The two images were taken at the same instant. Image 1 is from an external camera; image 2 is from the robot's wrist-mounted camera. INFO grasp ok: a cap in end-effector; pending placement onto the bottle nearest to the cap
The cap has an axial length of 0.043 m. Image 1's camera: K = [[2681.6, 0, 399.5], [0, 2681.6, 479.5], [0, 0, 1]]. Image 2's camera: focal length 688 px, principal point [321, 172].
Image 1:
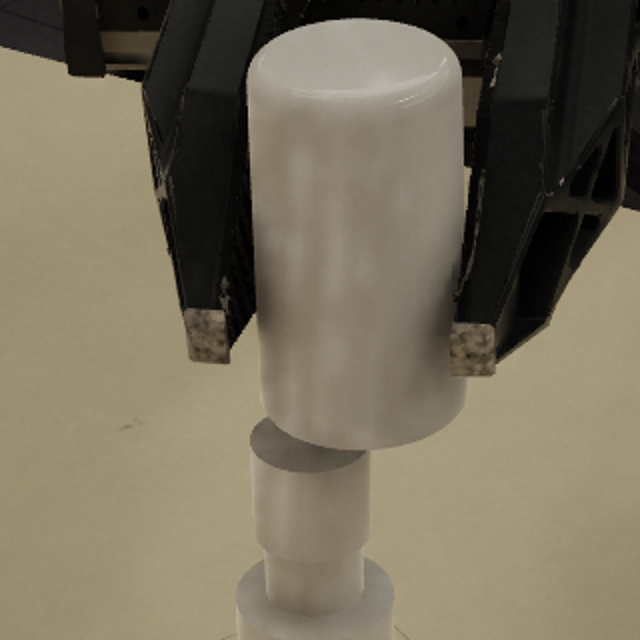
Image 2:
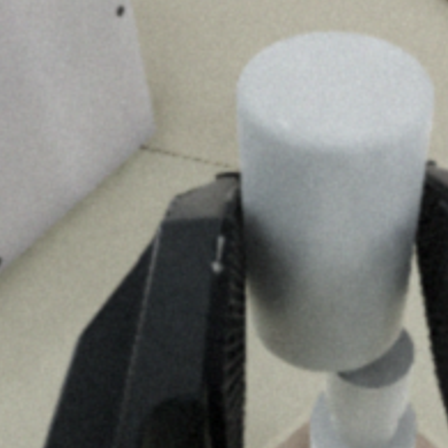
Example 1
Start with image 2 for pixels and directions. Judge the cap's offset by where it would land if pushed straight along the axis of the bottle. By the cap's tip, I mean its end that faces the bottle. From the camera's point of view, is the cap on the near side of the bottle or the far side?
The far side.
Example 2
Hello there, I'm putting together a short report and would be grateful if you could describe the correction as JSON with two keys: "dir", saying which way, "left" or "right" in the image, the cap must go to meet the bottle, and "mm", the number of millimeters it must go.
{"dir": "right", "mm": 7}
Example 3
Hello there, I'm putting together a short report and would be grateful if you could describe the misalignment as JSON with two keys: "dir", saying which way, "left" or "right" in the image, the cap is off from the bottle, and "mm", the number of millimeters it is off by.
{"dir": "left", "mm": 7}
